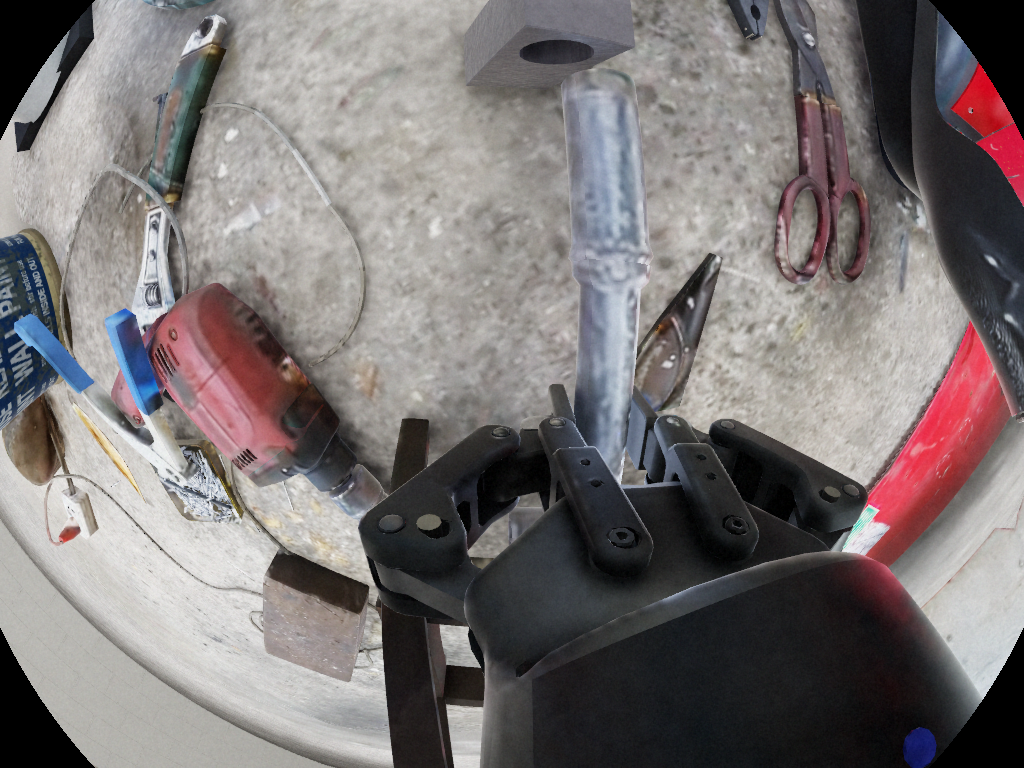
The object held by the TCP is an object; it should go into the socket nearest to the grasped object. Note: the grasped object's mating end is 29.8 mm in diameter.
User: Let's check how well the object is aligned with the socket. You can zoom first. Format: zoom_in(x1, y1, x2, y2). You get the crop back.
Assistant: zoom_in(480, 10, 840, 370)
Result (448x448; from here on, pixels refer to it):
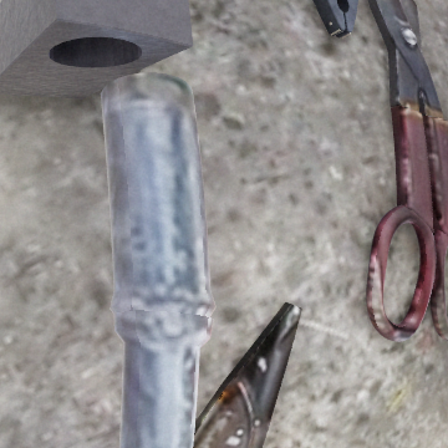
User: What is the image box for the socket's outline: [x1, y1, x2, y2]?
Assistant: [48, 36, 142, 67]
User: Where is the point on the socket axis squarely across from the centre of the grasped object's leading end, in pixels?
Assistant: (98, 96)
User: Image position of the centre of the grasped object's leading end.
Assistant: (146, 94)
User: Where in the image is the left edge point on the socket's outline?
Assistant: (48, 56)
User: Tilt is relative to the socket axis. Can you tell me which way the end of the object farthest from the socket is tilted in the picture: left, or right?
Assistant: Right
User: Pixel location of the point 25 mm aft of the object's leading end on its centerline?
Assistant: (154, 161)
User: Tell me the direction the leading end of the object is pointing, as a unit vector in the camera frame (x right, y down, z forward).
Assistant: [-0.05, -0.97, -0.24]
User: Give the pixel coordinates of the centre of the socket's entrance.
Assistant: (95, 53)
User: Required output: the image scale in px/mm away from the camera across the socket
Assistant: 1.0
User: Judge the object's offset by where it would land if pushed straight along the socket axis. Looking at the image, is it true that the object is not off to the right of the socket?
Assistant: No
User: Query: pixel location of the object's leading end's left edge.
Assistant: (99, 96)
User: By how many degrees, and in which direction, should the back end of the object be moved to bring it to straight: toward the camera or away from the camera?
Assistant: 12.9°, away from the camera
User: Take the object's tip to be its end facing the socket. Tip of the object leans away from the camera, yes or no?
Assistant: Yes
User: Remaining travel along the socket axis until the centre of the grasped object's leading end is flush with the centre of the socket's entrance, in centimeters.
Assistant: 1.62 cm
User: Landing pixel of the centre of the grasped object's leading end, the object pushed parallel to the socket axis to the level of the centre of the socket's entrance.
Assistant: (143, 51)
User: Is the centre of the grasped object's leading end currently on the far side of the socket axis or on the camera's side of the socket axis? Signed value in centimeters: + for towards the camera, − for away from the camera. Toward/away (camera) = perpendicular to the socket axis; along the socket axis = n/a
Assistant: 0.11
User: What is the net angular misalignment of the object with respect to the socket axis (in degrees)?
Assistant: 13.2
